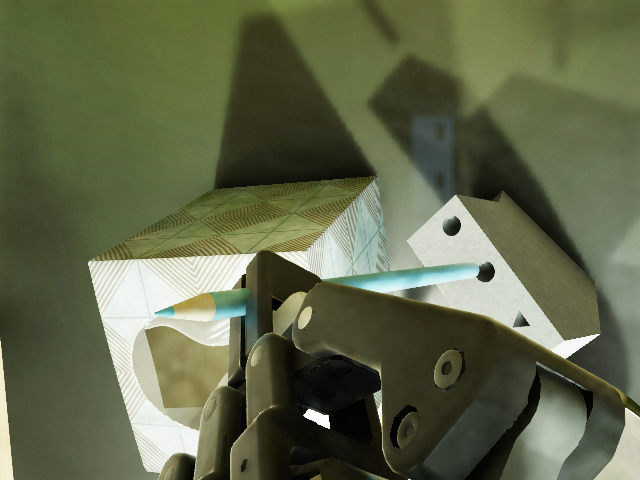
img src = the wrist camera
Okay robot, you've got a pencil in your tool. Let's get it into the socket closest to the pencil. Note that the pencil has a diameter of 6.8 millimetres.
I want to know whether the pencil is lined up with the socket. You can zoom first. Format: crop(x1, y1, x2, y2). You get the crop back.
crop(420, 210, 520, 310)
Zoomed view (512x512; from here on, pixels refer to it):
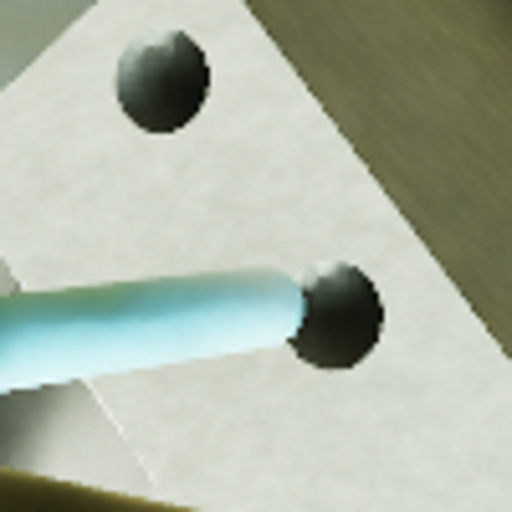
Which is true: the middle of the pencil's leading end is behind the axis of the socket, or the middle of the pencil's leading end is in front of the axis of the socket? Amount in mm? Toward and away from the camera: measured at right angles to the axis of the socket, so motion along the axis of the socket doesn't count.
2.1 mm in front
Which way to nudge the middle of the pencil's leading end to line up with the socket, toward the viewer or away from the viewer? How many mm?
2.1 mm away
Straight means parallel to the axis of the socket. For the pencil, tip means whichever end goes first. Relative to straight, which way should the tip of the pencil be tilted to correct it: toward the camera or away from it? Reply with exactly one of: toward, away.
toward
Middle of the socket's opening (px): x=332, y=315
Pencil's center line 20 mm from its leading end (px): x=167, y=319
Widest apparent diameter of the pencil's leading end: 82 px
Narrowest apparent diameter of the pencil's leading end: 76 px
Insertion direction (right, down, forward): [0.64, 0.04, 0.77]
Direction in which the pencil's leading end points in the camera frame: [0.58, -0.02, 0.81]
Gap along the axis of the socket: 15.8 mm
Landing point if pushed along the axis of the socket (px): x=354, y=306
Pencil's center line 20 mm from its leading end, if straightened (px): x=151, y=303
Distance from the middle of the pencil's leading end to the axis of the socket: 2.2 mm
